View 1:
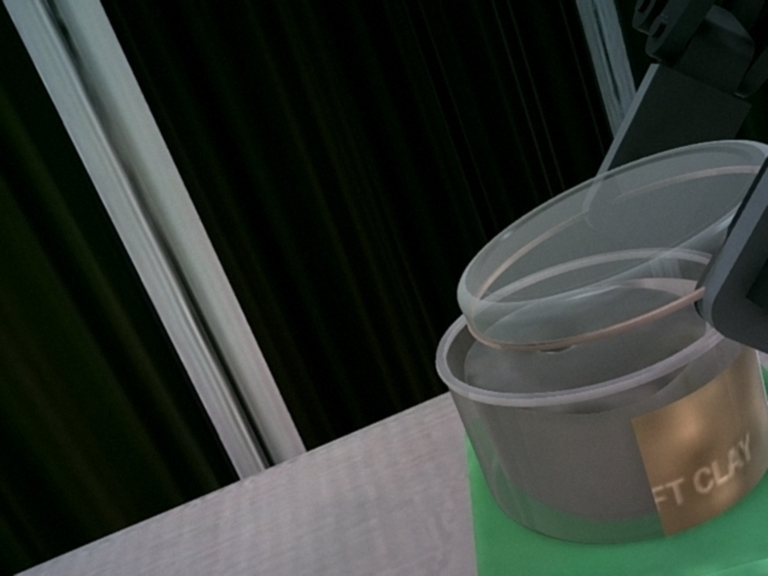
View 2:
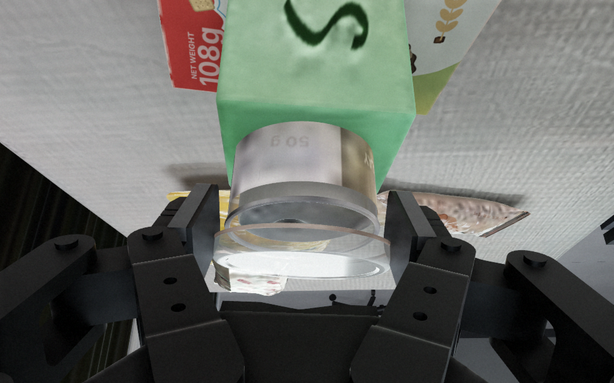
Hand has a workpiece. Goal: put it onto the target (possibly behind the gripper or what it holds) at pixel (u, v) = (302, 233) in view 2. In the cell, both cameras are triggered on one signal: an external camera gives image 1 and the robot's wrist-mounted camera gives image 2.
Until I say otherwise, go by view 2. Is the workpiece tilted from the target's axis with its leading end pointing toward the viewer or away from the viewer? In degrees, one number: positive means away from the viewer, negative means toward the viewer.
-8
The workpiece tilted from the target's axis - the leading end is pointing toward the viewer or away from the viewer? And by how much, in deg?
Toward, 8 degrees
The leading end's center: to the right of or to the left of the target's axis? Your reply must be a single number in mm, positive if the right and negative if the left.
0.3
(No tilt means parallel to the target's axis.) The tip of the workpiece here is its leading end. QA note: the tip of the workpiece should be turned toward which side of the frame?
Left
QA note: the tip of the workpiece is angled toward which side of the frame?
Right
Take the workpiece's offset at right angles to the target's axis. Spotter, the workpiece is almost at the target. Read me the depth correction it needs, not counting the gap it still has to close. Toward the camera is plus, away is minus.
-10.3 mm
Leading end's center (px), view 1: (621, 254)
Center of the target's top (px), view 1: (579, 312)
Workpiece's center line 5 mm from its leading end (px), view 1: (610, 231)
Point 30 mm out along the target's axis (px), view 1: (535, 166)
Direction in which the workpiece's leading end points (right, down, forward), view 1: [0.47, 0.84, 0.26]
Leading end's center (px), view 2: (303, 245)
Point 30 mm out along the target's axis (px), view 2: (301, 312)
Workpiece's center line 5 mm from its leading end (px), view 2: (302, 259)
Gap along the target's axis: 8.5 mm
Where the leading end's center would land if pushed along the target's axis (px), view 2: (303, 222)
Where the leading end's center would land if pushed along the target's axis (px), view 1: (632, 295)
